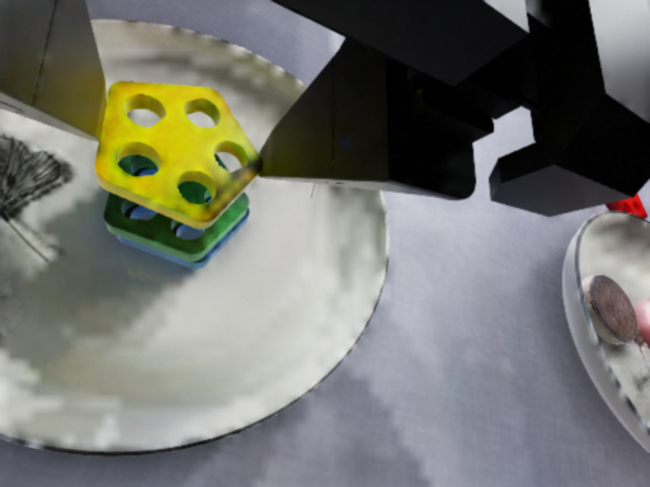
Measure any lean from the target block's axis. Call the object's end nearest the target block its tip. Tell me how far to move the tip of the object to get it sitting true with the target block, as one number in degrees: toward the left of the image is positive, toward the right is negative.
-7°
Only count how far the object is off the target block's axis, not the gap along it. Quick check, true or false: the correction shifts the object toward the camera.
True
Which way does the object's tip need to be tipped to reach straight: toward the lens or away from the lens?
Toward the lens, by 7°.
